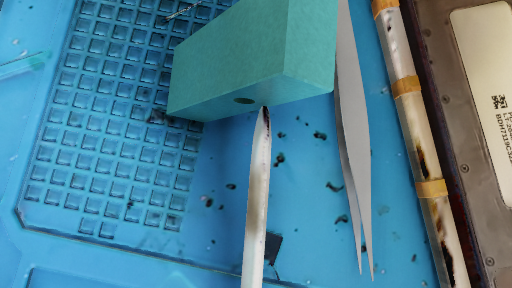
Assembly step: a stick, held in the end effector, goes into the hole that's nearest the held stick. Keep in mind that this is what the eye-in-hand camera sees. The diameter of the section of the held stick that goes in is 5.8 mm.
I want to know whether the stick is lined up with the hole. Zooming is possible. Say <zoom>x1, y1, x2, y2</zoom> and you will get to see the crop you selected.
<zoom>210, 90, 320, 200</zoom>
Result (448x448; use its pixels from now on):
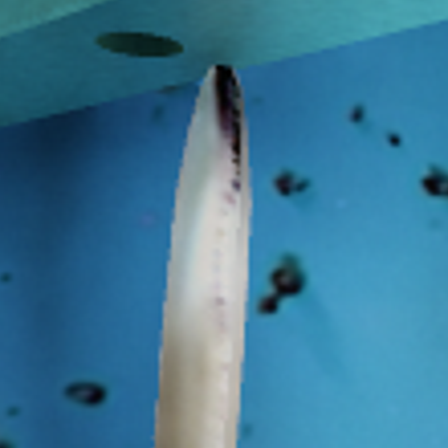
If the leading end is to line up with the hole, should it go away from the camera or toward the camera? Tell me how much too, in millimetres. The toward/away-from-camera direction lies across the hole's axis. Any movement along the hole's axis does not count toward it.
3 mm toward
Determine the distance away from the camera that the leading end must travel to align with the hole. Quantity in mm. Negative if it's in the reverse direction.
-3
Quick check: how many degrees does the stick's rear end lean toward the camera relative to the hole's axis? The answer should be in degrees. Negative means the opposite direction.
0
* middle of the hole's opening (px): [139, 45]
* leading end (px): [222, 68]
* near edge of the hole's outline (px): [138, 32]
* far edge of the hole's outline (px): [139, 56]
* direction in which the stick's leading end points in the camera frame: [0.08, -0.99, 0.14]
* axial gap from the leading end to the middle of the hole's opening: 0 mm
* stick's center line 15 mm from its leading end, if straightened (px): [206, 262]
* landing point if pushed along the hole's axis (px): [223, 63]
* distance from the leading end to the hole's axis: 7 mm
